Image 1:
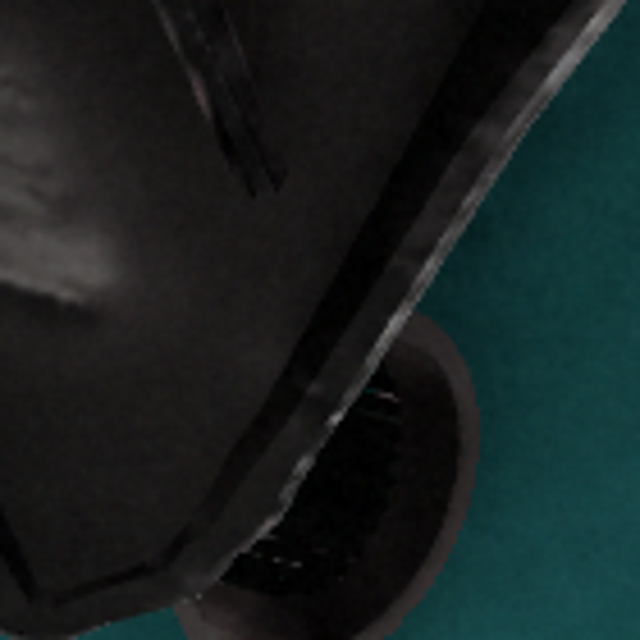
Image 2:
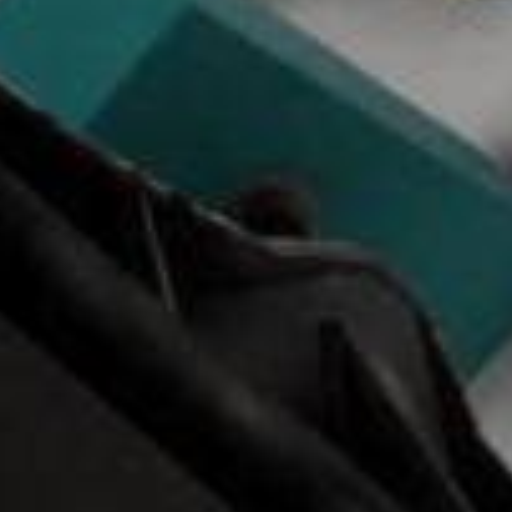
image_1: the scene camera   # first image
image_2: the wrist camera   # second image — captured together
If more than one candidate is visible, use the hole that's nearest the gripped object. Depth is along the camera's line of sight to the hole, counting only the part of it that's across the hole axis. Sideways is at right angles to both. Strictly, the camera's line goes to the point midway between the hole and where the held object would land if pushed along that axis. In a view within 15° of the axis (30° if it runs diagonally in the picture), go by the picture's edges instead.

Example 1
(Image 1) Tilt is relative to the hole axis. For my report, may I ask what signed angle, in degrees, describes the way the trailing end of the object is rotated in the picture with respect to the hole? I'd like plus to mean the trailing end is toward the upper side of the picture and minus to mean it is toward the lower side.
-9°

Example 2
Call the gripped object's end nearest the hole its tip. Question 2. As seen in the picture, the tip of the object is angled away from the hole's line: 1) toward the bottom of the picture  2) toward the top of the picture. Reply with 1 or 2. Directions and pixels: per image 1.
2

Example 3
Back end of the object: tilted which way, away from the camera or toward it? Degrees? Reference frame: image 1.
Away from the camera, 7°

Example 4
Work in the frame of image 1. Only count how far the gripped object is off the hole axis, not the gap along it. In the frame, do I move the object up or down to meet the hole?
down

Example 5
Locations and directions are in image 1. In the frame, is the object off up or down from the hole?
up

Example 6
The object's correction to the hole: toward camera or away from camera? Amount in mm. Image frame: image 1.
Away from camera, 1.6 mm.
